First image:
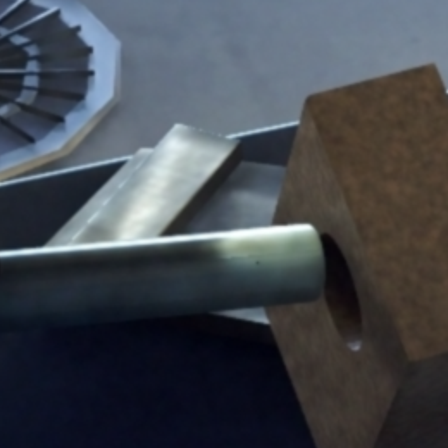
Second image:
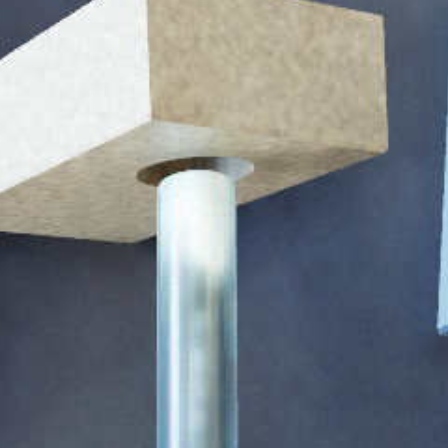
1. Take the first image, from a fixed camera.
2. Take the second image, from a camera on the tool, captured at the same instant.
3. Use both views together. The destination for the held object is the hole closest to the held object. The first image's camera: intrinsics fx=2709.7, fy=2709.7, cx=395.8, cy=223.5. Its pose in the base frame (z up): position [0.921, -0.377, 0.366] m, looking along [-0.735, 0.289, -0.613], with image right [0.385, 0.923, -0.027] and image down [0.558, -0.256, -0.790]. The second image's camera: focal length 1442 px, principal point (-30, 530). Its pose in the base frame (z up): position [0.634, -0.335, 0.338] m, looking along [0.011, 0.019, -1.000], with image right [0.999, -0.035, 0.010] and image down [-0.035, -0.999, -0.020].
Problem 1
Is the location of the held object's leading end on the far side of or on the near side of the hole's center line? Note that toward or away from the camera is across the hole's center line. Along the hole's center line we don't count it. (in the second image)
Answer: Near side

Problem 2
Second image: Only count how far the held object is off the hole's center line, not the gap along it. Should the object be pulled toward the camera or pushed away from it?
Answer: pushed

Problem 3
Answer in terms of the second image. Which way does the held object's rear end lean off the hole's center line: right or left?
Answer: Left

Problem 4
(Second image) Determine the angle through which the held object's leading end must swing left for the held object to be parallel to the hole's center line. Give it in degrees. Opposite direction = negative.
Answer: 2

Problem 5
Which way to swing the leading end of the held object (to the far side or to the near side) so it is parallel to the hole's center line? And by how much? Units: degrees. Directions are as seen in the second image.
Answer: Near side, 10°

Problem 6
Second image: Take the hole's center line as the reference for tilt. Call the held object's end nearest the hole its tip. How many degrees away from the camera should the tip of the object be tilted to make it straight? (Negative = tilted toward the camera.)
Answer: -10°
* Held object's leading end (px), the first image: (313, 262)
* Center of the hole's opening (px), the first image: (339, 291)
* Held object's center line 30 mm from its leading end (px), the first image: (83, 284)
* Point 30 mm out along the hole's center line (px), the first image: (117, 354)
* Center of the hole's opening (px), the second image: (194, 172)
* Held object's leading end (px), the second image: (196, 185)
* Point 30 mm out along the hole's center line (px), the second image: (203, 395)
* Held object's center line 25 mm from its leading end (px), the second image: (196, 369)
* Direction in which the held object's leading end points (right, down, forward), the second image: [0.03, -0.98, 0.19]
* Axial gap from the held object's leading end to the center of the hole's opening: 3.0 mm
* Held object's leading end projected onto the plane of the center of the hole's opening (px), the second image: (195, 162)
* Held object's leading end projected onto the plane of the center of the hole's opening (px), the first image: (335, 256)

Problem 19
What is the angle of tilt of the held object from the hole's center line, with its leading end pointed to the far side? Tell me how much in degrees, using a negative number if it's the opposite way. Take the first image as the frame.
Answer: 4

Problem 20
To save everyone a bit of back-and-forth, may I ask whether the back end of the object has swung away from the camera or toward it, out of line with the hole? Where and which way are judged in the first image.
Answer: Toward

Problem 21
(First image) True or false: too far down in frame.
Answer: False

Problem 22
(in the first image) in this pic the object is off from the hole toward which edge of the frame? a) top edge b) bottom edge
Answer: a
